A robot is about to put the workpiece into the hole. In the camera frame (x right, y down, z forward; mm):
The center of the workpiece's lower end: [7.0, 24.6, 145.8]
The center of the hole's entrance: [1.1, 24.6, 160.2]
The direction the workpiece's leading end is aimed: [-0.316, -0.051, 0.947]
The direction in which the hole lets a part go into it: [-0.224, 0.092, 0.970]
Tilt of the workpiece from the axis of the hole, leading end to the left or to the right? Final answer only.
Left

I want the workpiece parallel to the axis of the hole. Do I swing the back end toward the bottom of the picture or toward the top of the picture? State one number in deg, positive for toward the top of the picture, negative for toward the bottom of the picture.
+8

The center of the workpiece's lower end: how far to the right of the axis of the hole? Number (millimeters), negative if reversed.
+2

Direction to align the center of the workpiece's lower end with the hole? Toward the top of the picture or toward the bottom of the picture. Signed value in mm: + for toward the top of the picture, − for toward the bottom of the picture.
+1
